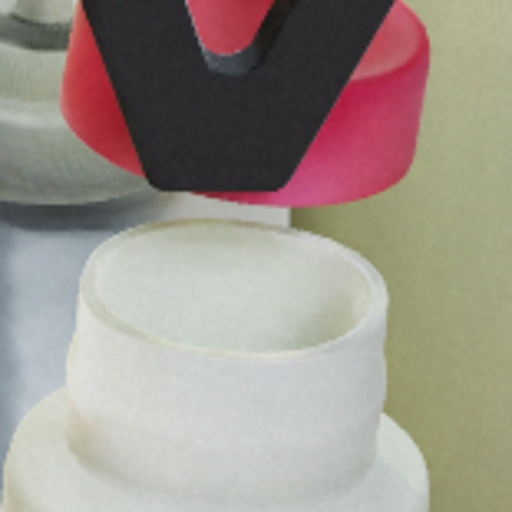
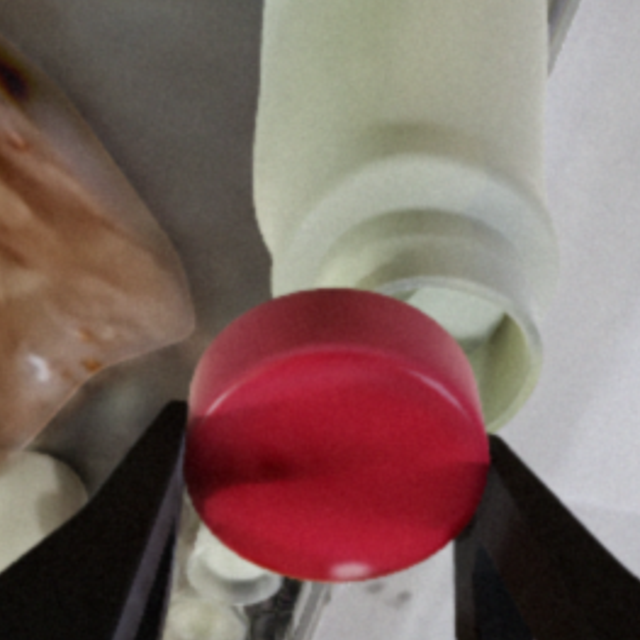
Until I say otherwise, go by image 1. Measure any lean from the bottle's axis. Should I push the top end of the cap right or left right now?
Left
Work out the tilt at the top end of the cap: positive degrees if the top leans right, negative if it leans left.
+5°
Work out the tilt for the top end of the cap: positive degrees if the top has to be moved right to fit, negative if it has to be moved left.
-5°
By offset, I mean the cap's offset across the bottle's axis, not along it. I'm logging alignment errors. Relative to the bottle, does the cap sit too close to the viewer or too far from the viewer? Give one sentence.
It sits too far from the viewer.
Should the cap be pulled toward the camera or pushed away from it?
pulled
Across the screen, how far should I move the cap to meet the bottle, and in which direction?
1.3 mm to the right
